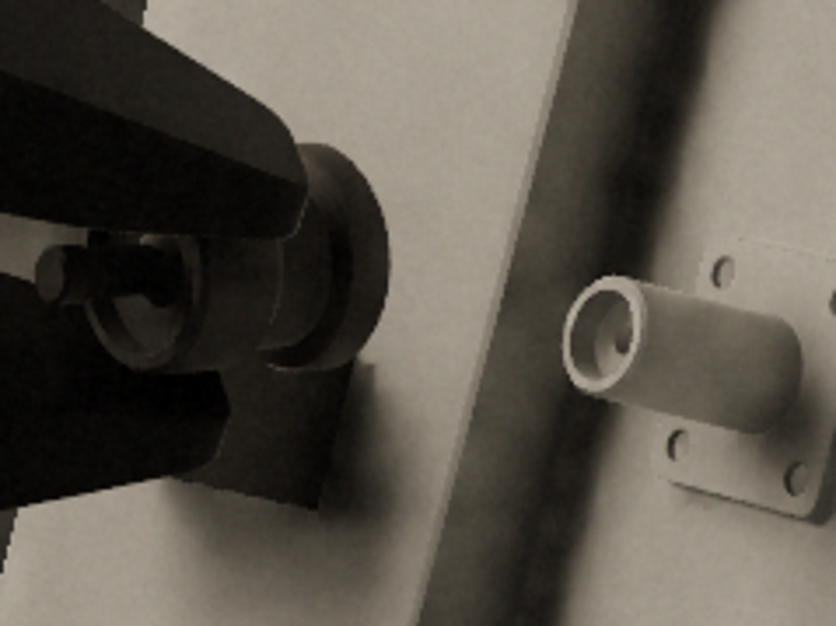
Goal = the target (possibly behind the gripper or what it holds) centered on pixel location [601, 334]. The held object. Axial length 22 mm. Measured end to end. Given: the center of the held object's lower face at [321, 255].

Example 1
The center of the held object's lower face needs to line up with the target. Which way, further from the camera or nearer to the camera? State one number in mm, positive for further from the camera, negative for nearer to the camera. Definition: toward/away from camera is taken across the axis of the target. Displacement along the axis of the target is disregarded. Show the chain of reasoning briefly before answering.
Leading end at [321, 255], target at [601, 334]
Gap along the axis ≈ 25.6 mm
Pushed straight on, it lands at [609, 328]
Its miss has a component of 5.9 px nearer to the camera
Scale that way ≈ 9.8 px/mm
Offset = 5.9 / 9.8 = 0.6 mm
=> +0.6
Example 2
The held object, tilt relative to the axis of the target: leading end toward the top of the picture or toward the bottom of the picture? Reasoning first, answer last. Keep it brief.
Leading end at [321, 255]
20 mm back along its center line: [76, 273]
If it were straight, that would be at [81, 194]
The difference has a component of 77.9 px toward the bottom of the picture
At about 15.89 px/mm, that's 77.9 / 15.89 = 4.9 mm
Its rear end leans asin(4.9 / 20) = 14° that way, so its leading end points toward the top of the picture
=> up
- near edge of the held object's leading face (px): [394, 273]
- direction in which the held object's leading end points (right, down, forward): [0.78, -0.09, 0.61]
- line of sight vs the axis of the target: 49 degrees
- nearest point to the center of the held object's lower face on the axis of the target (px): [314, 262]
